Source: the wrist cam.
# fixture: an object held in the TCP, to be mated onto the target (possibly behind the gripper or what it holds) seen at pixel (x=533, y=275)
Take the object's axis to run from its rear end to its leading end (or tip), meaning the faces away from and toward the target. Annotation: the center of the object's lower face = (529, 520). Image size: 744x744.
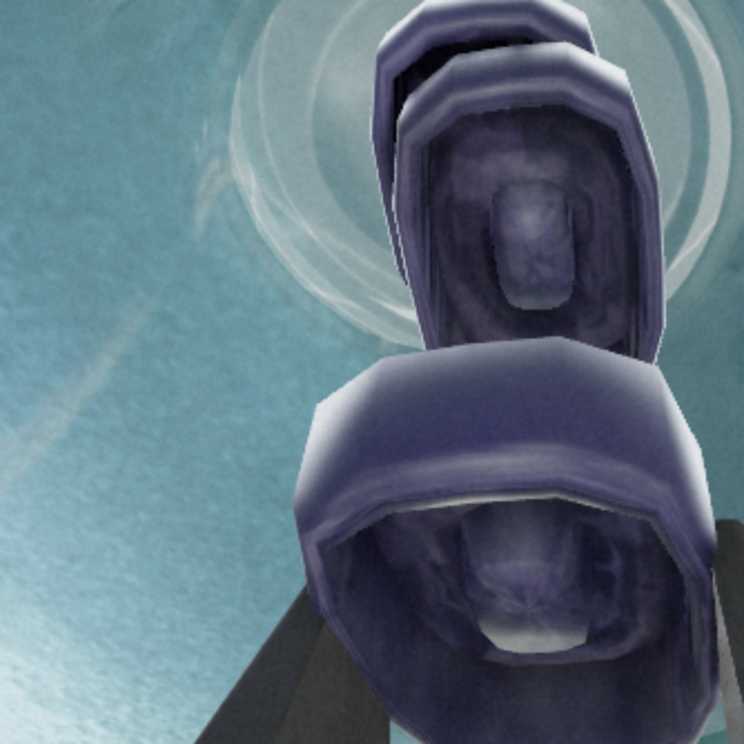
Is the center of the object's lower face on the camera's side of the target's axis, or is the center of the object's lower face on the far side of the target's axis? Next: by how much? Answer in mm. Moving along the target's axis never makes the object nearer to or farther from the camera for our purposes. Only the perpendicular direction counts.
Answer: 6.8 mm to the far side
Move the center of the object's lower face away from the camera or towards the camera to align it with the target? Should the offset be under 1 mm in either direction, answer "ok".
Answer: Towards
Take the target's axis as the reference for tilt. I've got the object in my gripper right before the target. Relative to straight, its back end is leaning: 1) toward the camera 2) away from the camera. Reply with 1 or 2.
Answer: 2
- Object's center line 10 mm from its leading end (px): (529, 621)
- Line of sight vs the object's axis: 56°
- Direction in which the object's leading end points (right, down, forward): [0.02, -0.66, 0.75]
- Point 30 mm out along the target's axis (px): (530, 438)
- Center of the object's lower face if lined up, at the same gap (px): (529, 464)
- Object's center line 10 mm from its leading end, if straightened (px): (528, 609)
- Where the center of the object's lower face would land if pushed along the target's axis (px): (533, 322)
